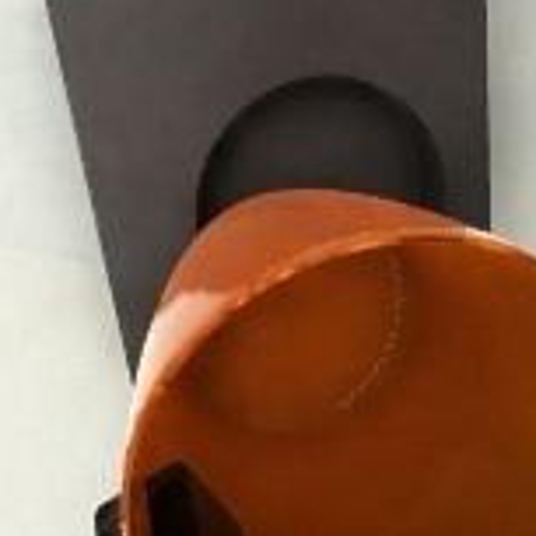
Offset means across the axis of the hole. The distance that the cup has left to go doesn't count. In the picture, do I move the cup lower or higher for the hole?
Move it higher in the picture.
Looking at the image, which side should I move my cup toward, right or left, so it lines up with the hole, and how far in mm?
Right, 12 mm
